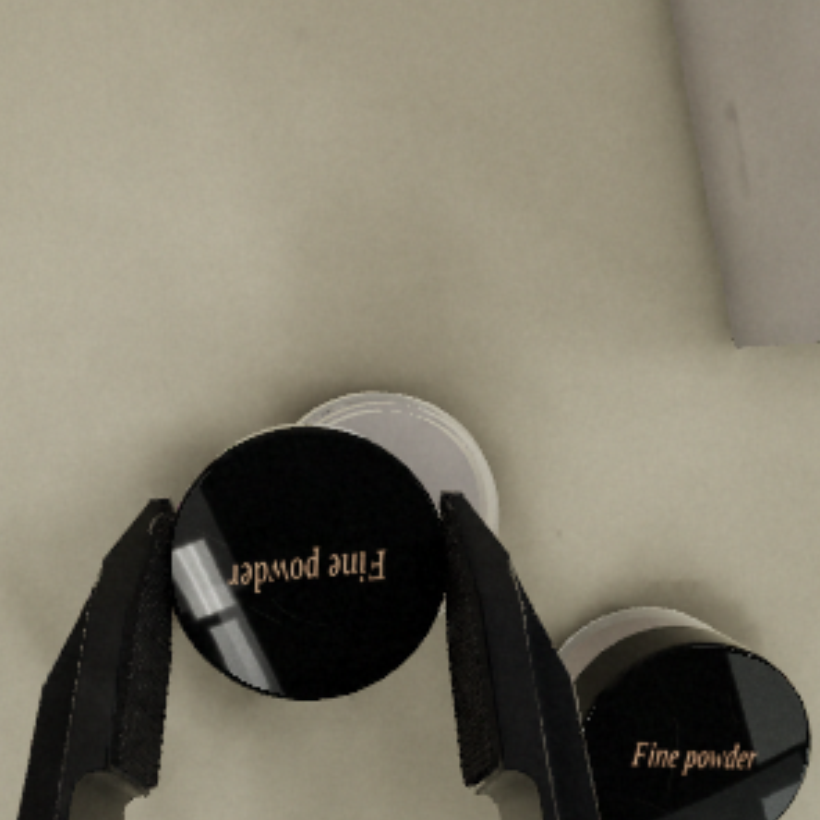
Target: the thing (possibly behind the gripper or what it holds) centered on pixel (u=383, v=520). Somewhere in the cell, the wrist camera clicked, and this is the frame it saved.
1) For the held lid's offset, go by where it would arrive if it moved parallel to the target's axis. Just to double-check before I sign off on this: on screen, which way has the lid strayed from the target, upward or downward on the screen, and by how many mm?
Downward, 6 mm
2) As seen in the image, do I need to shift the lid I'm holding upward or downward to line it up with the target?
upward
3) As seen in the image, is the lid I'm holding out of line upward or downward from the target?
downward
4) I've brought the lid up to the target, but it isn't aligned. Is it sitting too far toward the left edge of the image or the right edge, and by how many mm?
The left edge, 16 mm
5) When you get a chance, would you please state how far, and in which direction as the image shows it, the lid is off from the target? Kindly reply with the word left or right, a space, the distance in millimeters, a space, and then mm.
left 16 mm
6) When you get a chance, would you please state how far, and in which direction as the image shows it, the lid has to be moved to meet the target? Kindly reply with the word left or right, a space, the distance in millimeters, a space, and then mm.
right 16 mm
